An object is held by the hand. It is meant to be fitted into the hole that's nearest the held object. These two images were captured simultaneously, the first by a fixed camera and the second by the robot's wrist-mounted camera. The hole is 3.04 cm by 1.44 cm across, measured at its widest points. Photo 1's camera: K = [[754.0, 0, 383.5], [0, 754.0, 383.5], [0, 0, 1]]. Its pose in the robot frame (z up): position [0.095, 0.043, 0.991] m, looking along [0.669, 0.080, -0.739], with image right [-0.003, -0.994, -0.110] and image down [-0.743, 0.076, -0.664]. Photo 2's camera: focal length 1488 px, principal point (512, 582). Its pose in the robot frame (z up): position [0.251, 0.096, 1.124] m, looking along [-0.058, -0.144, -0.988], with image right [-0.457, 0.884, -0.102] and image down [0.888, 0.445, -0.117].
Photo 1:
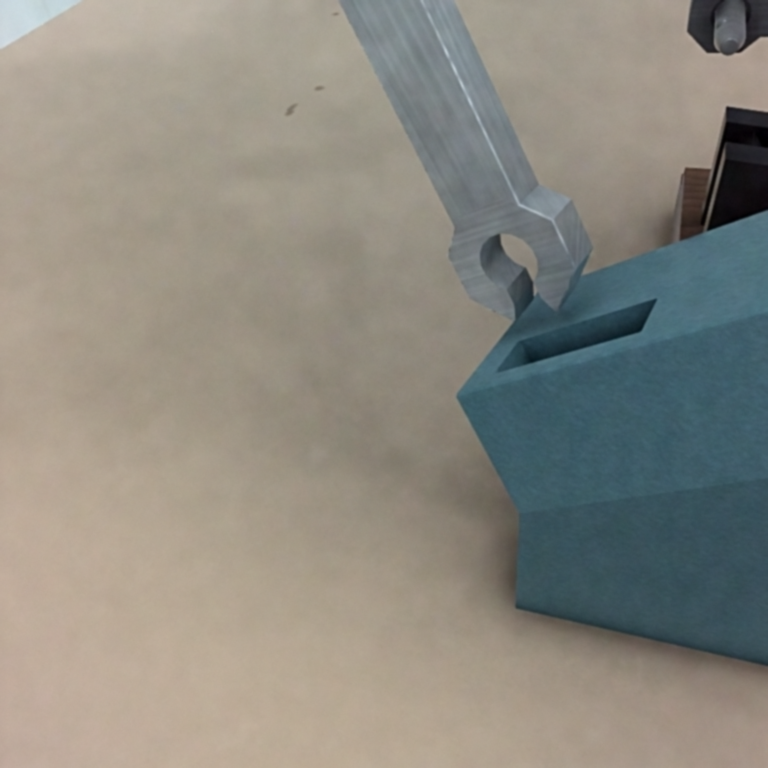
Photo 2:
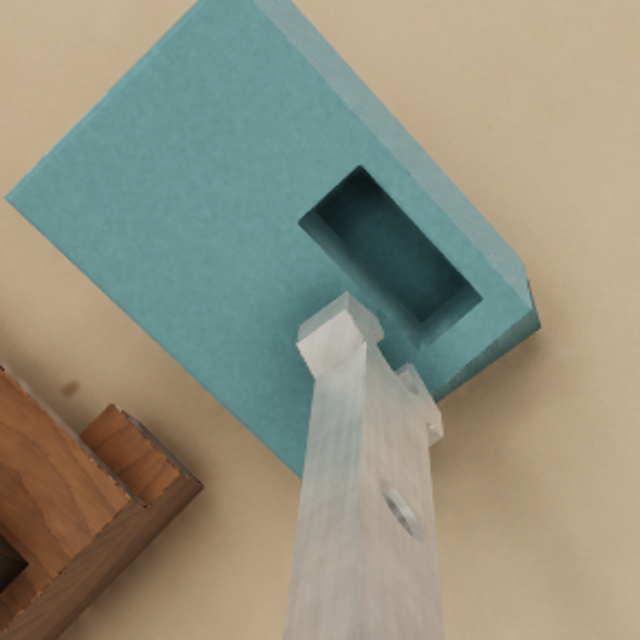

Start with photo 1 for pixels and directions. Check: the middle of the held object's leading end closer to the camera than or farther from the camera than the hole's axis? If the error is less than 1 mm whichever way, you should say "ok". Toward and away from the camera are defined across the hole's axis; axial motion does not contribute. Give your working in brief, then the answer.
Photo 1: leading end at (544, 305), hole at (573, 337)
Photo 2: leading end at (371, 357), hole at (391, 261)
Let g be the gap along the axis, d the offset away from photo 1's camera, and s the offset to the right in photo 1
s ≈ -2.4 mm
In photo 1 it looks 8.6 mm out along the axis: 0.95 g + 0.31 d = 8.6
In photo 2 it looks 16.3 mm out along the axis: 0.29 g + 0.91 d - 0.29 s = 16.3
Solving: g = 3.9 mm, d = 15.9 mm
Answer: farther
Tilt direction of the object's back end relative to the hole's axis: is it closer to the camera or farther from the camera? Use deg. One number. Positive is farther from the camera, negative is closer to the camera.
-4
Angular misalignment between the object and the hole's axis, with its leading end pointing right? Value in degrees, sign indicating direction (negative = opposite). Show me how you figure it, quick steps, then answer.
Leading end at (544, 305)
50 mm back along its center line: (435, 81)
If it were straight, that would be at (435, 81)
The difference has a component of 0.2 px left
At about 5.37 px/mm, that's 0.2 / 5.37 = 0.0 mm
Its back end leans asin(0.0 / 50) = 0° that way
Answer: 0
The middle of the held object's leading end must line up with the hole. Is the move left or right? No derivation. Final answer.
right
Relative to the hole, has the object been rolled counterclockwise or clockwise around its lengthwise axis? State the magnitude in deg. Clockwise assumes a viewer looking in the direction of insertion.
clockwise, 6 degrees
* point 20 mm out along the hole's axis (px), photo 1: (528, 244)
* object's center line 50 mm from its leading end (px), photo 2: (370, 461)
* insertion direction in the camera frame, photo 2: [-0.05, -0.48, 0.87]
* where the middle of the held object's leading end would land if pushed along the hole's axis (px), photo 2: (372, 350)
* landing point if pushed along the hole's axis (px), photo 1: (552, 321)
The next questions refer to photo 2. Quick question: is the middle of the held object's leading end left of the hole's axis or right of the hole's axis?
left
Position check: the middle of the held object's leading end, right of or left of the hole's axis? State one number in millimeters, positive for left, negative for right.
2.3
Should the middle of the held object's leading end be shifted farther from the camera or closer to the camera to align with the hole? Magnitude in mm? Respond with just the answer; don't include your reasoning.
closer, 15.9 mm
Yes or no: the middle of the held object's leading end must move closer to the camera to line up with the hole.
yes
